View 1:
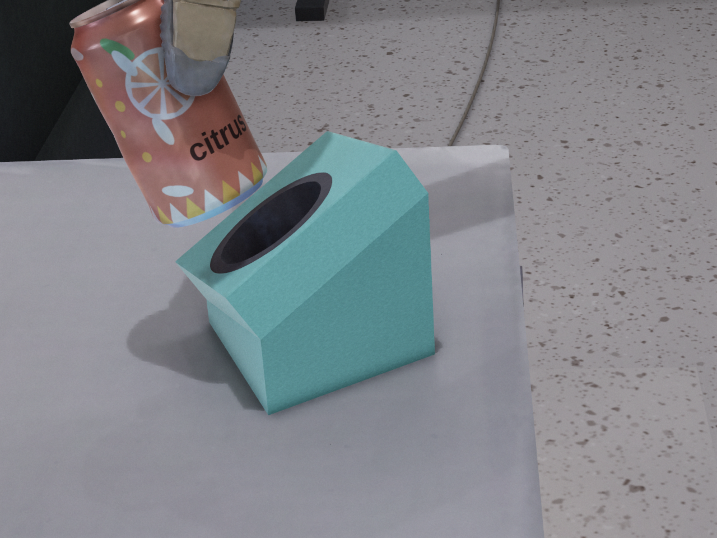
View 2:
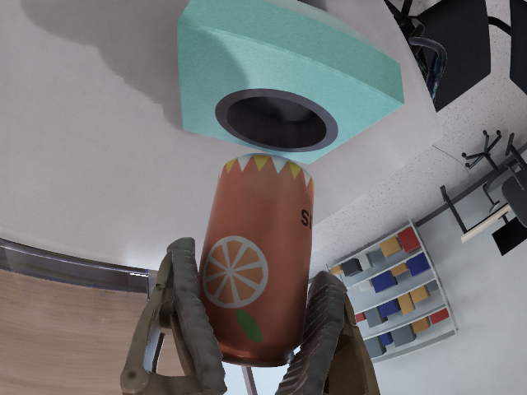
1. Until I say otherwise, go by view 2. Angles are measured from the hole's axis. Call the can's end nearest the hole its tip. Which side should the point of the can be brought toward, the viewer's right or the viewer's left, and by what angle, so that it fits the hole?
The viewer's right, 3°

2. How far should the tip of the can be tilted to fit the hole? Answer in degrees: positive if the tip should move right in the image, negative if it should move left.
+3°

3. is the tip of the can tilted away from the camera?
yes

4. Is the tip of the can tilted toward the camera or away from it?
away

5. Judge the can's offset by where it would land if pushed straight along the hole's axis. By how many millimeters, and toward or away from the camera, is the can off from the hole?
18.2 mm away from the camera.

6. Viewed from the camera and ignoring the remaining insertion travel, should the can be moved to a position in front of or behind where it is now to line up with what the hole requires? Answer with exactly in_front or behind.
in_front

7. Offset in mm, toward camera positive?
-18.2 mm
